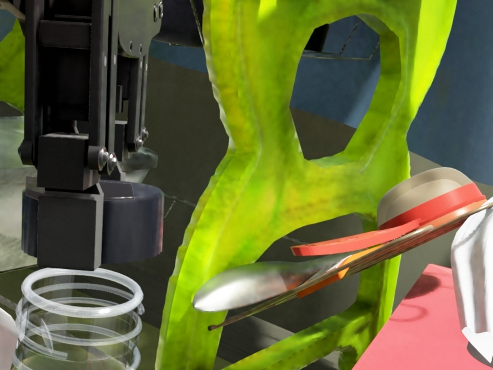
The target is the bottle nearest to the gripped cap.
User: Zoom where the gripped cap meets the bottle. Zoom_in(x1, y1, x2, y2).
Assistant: zoom_in(0, 150, 210, 360)
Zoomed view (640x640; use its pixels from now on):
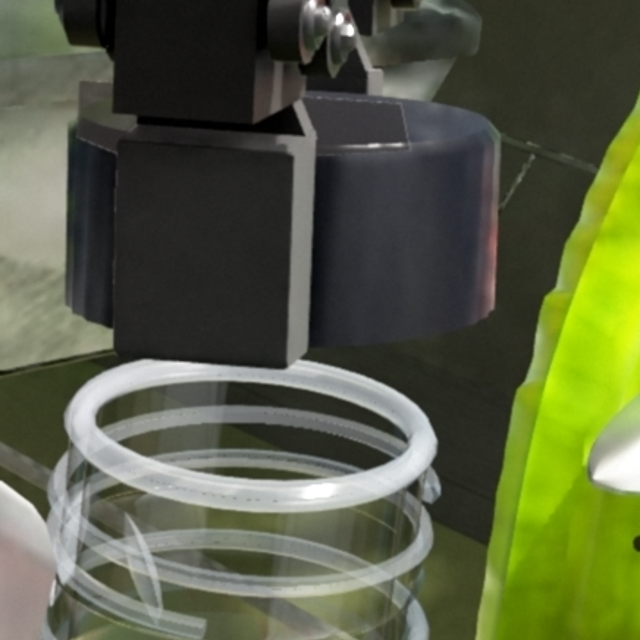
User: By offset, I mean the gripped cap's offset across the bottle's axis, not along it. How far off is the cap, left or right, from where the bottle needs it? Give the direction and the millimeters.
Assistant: 1.3 mm right
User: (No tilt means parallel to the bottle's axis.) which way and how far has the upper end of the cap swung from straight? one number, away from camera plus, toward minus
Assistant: +6.0°
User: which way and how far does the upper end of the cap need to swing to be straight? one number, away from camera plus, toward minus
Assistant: -6.0°
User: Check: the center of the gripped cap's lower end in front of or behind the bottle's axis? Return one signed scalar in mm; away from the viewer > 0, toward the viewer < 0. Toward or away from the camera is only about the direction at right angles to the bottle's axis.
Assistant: +11.2
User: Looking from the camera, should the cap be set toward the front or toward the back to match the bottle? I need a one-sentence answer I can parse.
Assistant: It should be set toward the front.
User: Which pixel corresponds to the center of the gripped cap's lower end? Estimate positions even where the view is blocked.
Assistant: (283, 299)
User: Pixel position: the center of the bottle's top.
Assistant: (255, 413)
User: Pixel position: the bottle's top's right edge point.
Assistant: (438, 430)
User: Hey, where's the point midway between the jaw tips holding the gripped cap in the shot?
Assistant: (255, 267)
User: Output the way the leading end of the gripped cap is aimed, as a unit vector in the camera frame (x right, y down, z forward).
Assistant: [-0.05, 0.99, 0.13]
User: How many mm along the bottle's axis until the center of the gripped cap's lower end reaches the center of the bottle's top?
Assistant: 7.5 mm
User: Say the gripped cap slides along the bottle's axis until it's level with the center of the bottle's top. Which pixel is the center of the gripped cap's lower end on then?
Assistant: (274, 373)
